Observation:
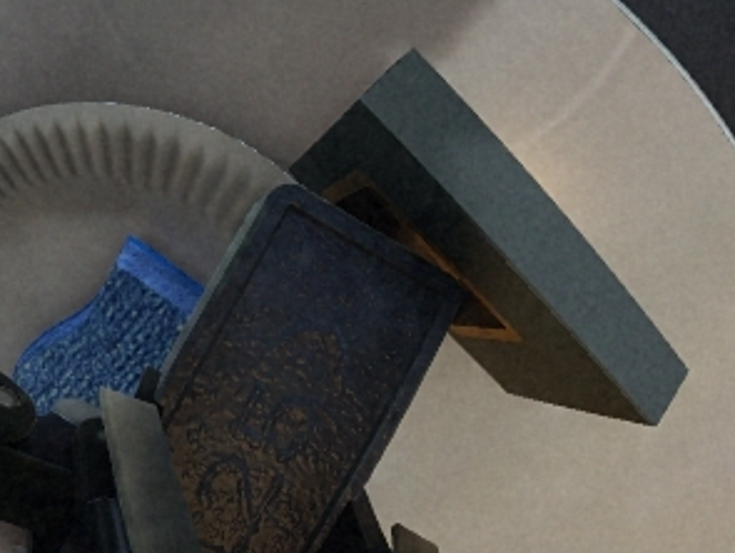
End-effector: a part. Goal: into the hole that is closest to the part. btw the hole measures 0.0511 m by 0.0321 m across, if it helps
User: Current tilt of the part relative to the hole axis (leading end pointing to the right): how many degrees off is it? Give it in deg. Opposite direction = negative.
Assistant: -15

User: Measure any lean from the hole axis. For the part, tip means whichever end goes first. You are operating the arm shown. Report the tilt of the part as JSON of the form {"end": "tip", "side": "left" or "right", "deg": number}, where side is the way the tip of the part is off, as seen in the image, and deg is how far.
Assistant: {"end": "tip", "side": "left", "deg": 15}

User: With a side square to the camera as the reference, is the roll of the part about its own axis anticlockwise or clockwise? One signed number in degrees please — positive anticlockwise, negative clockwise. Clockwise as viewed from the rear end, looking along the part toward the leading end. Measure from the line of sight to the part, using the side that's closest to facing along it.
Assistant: -14

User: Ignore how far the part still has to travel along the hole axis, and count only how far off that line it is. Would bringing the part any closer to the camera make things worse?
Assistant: Yes

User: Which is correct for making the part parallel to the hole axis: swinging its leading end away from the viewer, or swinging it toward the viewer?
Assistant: Away

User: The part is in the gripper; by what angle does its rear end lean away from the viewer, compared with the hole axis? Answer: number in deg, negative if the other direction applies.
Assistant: 6

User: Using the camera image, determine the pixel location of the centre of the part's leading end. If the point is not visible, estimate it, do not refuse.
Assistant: [360, 235]

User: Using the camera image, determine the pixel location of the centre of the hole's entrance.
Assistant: [416, 263]

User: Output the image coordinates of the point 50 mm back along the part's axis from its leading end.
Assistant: [260, 419]

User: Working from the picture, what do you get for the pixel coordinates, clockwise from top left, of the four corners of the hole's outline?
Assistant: [332, 203], [369, 184], [508, 330], [451, 325]

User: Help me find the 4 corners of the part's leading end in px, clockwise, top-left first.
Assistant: [267, 194], [289, 176], [466, 281], [414, 280]

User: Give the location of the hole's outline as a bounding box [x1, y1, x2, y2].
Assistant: [332, 184, 508, 330]

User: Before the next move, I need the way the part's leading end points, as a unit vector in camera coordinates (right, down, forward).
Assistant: [0.48, -0.84, 0.25]

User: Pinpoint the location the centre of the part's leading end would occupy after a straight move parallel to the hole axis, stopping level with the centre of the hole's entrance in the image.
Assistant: [382, 211]

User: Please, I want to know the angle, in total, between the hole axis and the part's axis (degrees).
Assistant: 16°
